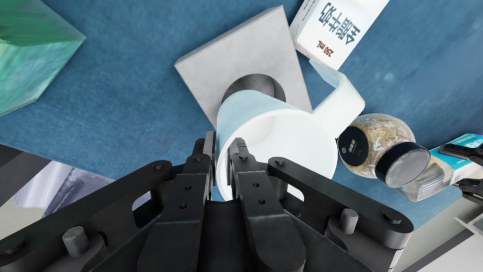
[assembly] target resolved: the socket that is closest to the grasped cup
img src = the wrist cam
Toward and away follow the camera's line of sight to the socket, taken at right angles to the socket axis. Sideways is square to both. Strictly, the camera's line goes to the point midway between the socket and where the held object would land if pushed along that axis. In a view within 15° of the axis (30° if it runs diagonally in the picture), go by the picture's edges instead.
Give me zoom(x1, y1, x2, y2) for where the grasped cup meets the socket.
zoom(150, 50, 310, 210)
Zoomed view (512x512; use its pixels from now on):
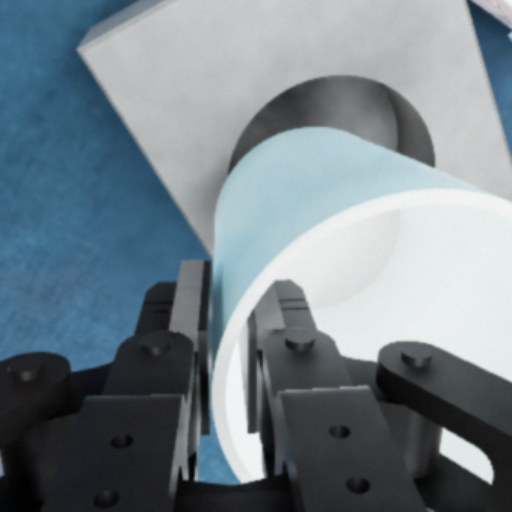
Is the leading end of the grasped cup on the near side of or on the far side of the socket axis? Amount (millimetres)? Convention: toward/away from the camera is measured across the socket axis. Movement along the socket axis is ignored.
5.2 mm to the far side
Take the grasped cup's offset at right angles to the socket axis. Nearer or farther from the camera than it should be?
farther
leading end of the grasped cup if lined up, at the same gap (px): x=338, y=192
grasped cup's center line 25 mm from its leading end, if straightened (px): x=328, y=257
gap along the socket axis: 6.3 mm
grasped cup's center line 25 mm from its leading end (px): x=327, y=249
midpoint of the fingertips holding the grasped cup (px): x=226, y=311
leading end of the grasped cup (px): x=311, y=224
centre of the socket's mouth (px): x=333, y=185
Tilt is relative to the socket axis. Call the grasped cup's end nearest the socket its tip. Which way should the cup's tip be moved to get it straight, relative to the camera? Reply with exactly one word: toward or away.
toward
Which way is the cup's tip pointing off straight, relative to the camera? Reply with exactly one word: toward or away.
away
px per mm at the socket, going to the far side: 2.6
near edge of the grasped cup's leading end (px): x=260, y=142
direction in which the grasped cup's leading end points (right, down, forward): [-0.17, -0.38, 0.91]
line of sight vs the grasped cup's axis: 21°
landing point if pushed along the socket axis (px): x=307, y=217
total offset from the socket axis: 14.5 mm
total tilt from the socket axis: 6°
